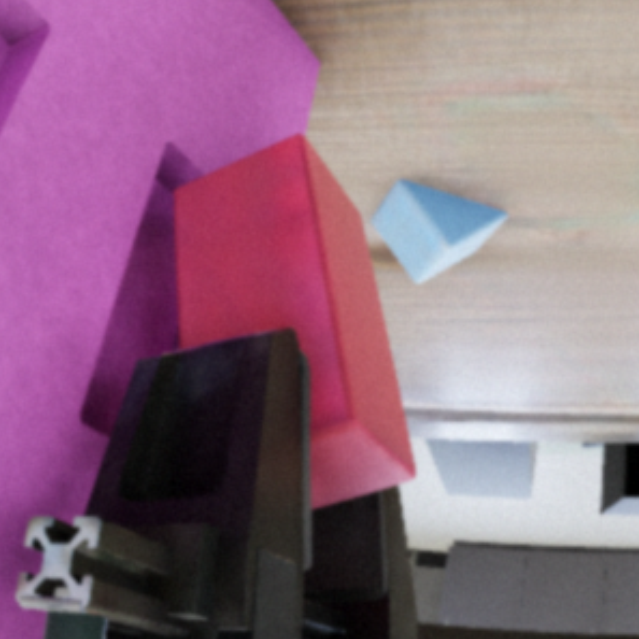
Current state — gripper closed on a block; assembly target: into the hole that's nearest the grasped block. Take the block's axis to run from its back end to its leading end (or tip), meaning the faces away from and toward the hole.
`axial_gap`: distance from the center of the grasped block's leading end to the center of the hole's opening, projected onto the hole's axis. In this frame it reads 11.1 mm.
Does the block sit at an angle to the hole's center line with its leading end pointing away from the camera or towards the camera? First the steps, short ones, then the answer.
If it were straight, the block would be seen about 52° from end-on
It's seen about 66° from end-on
Its back end leans 66 - 52 = 14° away from the camera, so its leading end points towards the camera
=> towards

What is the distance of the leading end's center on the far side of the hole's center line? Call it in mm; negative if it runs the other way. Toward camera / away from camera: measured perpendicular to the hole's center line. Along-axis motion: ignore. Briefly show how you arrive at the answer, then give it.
Leading end at [217, 350], hole at [174, 304]
Gap along the axis ≈ 11.1 mm
Pushed straight in, it lands at [173, 353]
Its miss has a component of 5.6 px towards the camera
Scale that way ≈ 3.34 px/mm
Offset = 5.6 / 3.34 = 1.7 mm
=> -1.7

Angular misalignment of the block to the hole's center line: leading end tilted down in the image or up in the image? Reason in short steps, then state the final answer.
Leading end at [217, 350]
20 mm back along its center line: [313, 315]
If it were straight, that would be at [308, 343]
The difference has a component of 26.9 px up in the image
At about 5.66 px/mm, that's 26.9 / 5.66 = 4.8 mm
Its back end leans asin(4.8 / 20) = 14° that way, so its leading end points down in the image
=> down

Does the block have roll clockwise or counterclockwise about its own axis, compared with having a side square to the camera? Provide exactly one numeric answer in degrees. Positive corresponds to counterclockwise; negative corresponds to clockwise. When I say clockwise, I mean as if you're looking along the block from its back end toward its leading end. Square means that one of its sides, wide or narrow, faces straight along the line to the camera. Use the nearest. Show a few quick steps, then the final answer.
Across its leading end, its midline runs from [208, 226] to [229, 502]
Square to the camera, that would run from [163, 200] to [273, 500]
So it's rolled about 34° clockwise
=> -34

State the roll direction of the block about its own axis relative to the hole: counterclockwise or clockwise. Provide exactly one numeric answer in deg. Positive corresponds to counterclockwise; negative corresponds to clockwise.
1

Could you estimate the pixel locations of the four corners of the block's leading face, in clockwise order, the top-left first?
[170, 187], [242, 261], [269, 523], [182, 477]

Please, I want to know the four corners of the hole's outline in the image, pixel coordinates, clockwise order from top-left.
[167, 138], [247, 215], [183, 476], [77, 420]

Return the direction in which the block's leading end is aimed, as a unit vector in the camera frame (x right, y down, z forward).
[-0.88, 0.38, 0.30]
